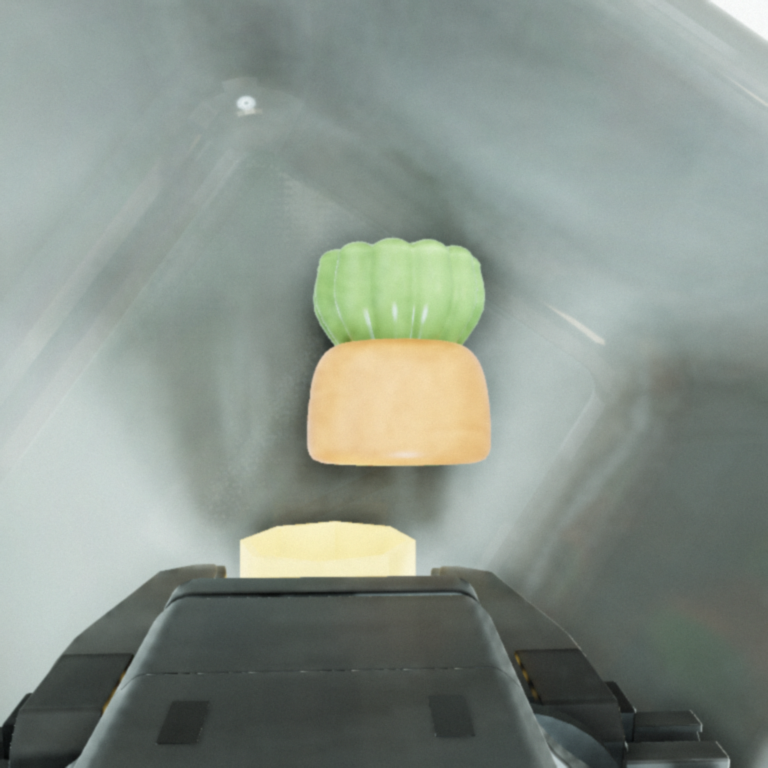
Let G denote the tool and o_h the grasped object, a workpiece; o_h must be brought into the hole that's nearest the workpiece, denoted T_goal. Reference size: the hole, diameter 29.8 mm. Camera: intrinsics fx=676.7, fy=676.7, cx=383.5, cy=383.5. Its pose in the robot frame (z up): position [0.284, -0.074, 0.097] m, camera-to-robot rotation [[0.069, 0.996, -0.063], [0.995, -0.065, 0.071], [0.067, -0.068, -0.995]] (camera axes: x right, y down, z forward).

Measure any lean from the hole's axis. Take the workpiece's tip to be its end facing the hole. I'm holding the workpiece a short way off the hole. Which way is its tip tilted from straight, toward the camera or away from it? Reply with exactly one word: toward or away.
toward
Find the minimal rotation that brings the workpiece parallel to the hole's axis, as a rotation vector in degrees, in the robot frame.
[0, -5, -1]
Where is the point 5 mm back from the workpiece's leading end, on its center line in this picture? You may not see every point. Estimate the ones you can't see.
[327, 567]
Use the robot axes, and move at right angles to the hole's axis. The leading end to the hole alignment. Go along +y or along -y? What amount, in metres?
0.014 m +y
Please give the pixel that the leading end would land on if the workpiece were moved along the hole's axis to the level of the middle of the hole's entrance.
[327, 465]
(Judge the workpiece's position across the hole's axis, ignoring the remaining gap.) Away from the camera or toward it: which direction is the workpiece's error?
Toward the camera.
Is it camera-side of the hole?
Yes.
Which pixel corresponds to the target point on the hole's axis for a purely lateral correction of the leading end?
[399, 527]
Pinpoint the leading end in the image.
[327, 539]
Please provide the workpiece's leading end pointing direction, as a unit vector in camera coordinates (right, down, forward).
[-0.01, -1.00, -0.01]
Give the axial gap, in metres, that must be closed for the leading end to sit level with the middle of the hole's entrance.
0.013 m
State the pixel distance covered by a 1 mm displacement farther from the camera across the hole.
0.3
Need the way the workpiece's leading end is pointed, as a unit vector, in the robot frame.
[-1.00, 0.05, 0.08]
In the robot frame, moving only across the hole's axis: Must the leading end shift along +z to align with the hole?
No
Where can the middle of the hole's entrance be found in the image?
[398, 461]
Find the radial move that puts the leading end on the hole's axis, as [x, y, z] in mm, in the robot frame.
[1.0, 13.9, -13.5]
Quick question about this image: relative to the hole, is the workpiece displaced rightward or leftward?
It's displaced leftward.
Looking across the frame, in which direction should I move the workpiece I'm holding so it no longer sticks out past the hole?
To the right.
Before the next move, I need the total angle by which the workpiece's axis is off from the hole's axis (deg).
5
